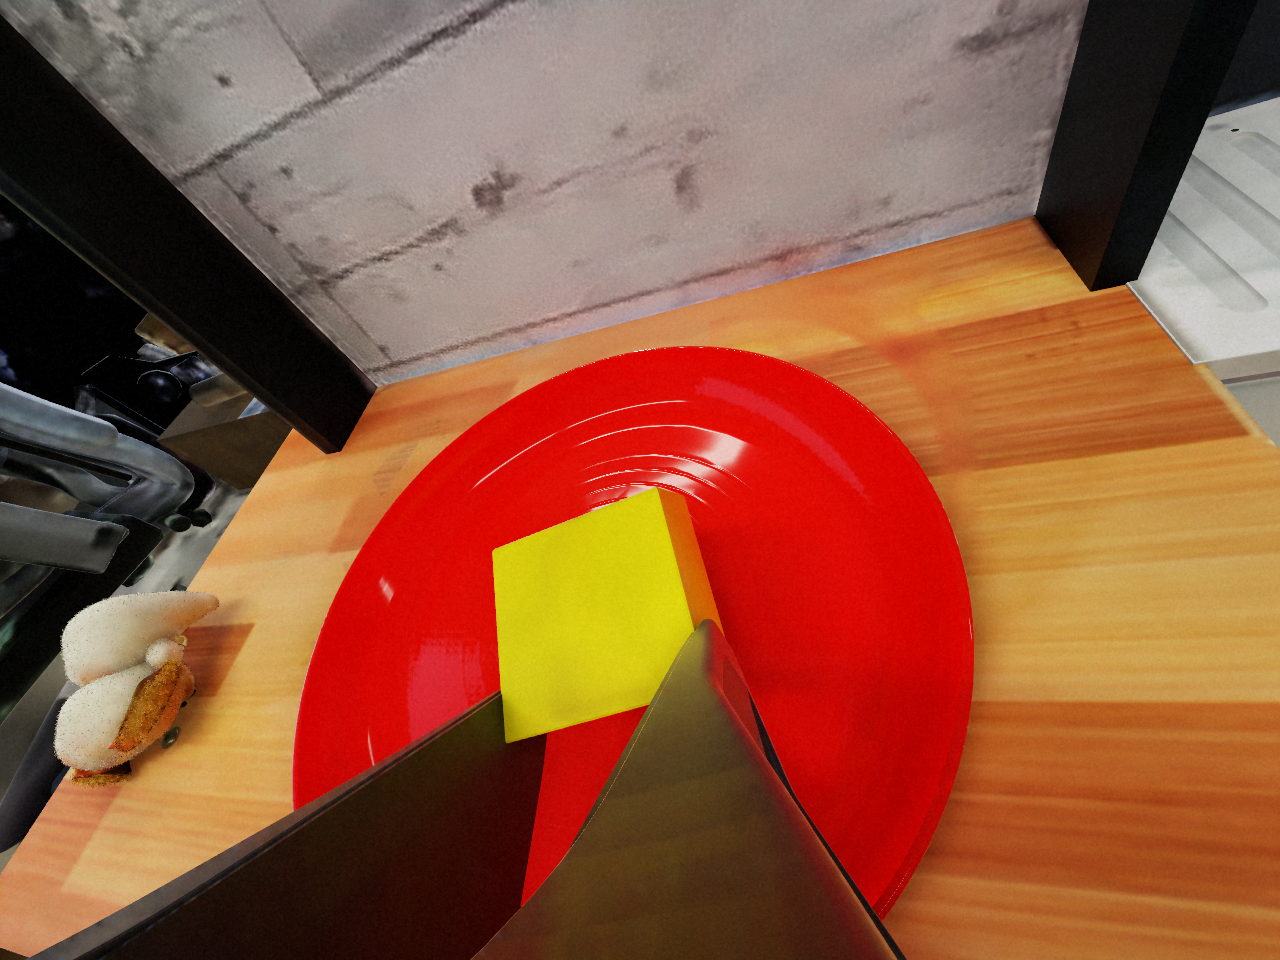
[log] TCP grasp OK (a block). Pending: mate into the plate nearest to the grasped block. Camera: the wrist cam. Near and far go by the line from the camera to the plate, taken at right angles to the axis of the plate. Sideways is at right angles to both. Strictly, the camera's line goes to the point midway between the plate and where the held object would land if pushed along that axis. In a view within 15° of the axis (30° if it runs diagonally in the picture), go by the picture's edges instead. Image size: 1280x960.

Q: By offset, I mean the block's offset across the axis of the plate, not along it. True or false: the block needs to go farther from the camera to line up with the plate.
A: True

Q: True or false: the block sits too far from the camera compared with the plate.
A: False

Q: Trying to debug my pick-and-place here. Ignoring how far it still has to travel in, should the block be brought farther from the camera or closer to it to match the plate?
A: Farther

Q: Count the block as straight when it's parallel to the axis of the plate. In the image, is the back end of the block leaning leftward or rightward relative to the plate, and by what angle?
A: Leftward, 9°

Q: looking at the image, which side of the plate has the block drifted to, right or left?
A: right

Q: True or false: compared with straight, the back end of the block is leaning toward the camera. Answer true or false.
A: true

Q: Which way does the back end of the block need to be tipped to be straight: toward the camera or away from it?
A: The back end needs to be tipped away from the camera.
